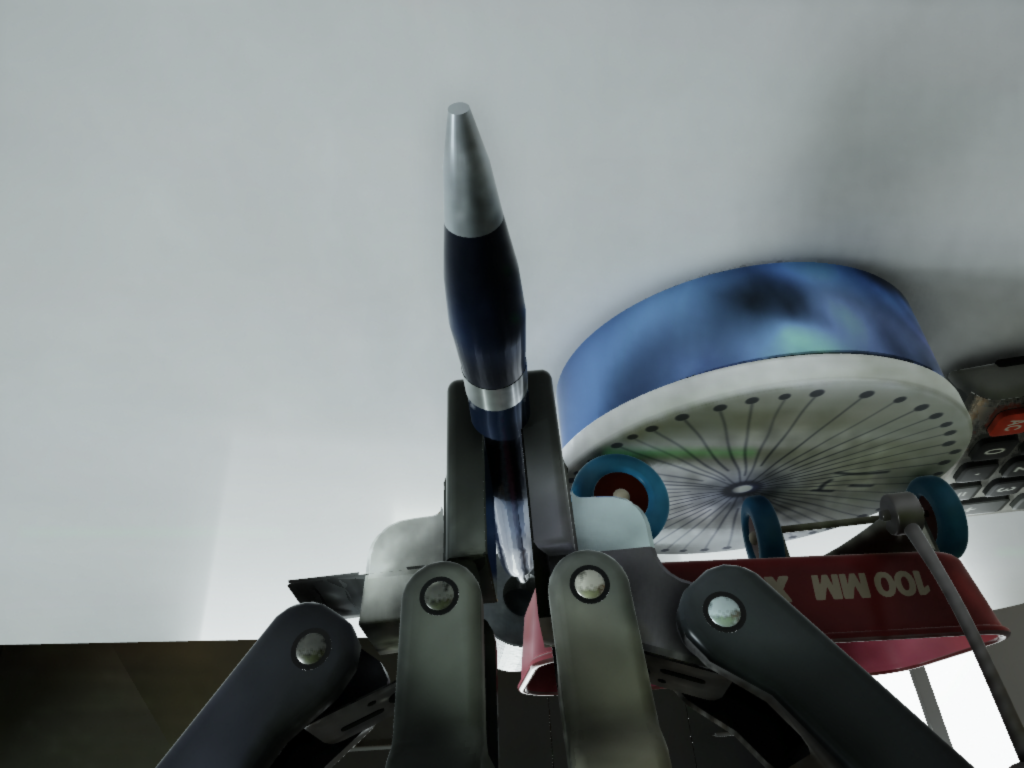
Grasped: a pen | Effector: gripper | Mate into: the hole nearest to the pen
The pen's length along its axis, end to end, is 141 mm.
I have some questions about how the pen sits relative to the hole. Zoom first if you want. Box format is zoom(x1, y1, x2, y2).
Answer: zoom(430, 510, 560, 640)
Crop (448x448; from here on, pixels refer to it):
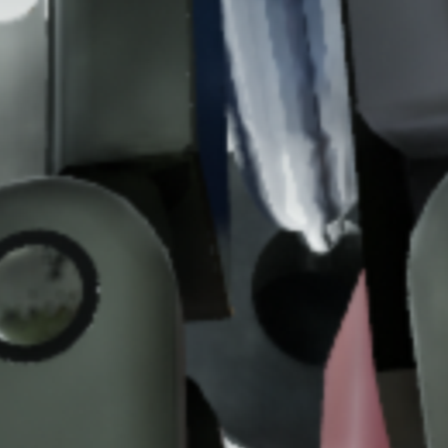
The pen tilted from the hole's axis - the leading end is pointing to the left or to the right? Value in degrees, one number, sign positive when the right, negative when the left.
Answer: 9
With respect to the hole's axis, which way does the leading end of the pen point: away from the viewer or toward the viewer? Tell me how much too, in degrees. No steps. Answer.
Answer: 1° toward
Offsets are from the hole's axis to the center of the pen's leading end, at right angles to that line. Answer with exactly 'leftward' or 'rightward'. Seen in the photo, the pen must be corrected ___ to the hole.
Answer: rightward
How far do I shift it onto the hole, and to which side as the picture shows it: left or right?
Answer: 1.7 mm to the right
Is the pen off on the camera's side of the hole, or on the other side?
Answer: the other side
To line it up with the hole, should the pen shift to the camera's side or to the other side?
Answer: the camera's side
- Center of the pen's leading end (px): (320, 230)
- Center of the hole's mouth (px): (322, 290)
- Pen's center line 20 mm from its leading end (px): (307, 132)
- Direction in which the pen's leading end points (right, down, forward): [0.06, 0.59, 0.80]
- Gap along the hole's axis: 6.3 mm
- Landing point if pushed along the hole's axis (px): (313, 253)
